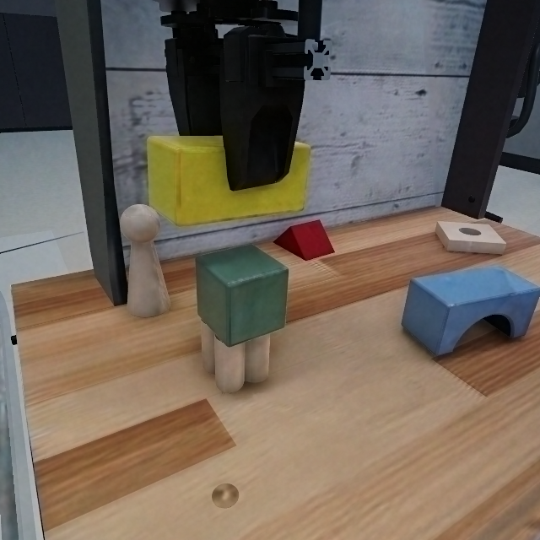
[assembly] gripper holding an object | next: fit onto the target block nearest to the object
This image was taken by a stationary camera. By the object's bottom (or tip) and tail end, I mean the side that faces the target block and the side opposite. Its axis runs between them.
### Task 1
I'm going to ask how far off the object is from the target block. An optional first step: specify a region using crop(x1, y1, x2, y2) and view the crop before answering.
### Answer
crop(130, 100, 340, 310)
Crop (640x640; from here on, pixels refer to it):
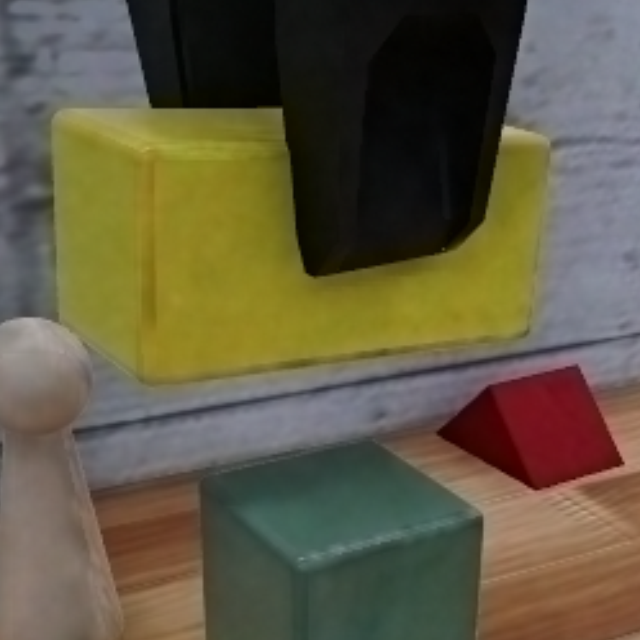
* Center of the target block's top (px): [338, 491]
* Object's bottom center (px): [303, 335]
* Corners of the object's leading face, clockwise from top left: [56, 328], [421, 291], [534, 341], [143, 393]
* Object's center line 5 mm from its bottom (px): [304, 300]
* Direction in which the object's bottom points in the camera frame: [-0.08, 0.91, 0.41]
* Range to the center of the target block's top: 17.2 cm
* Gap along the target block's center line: 14.9 mm
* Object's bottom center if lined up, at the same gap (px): [339, 384]
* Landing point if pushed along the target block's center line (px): [303, 433]
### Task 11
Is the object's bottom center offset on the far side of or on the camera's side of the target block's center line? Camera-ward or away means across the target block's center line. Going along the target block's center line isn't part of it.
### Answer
Far side
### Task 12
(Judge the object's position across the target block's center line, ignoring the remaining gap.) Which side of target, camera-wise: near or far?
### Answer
Far.
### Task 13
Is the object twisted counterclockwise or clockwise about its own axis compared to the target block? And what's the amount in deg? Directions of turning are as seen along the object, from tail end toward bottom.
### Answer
1.4 degrees counterclockwise
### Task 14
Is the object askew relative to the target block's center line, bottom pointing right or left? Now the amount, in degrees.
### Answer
2.5 degrees left
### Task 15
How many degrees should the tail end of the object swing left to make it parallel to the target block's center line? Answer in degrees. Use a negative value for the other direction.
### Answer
+2.5
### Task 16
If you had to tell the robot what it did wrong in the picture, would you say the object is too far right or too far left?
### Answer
I'd say it's too far left.
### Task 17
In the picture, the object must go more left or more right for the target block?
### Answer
More right
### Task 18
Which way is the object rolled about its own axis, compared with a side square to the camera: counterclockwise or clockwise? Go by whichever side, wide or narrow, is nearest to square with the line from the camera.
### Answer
Counterclockwise
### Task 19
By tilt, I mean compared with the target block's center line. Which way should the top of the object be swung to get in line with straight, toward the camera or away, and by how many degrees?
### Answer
Toward the camera, 2.2°
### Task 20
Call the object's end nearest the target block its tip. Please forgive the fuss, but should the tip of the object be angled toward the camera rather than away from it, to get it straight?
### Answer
No
